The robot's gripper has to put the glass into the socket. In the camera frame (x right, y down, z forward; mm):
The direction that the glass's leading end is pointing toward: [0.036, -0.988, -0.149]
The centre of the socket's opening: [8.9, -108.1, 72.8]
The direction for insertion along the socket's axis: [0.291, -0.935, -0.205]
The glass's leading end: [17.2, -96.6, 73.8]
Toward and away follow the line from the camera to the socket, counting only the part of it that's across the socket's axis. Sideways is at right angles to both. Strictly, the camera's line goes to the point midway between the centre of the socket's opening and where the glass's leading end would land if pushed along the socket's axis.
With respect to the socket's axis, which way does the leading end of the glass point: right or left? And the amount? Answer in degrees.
Left, 14°
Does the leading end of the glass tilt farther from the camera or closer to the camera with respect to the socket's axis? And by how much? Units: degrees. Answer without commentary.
Farther, 6°
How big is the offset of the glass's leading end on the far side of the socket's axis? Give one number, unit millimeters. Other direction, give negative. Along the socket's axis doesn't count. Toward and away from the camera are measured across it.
-2.9
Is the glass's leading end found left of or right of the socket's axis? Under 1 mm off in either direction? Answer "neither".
Right
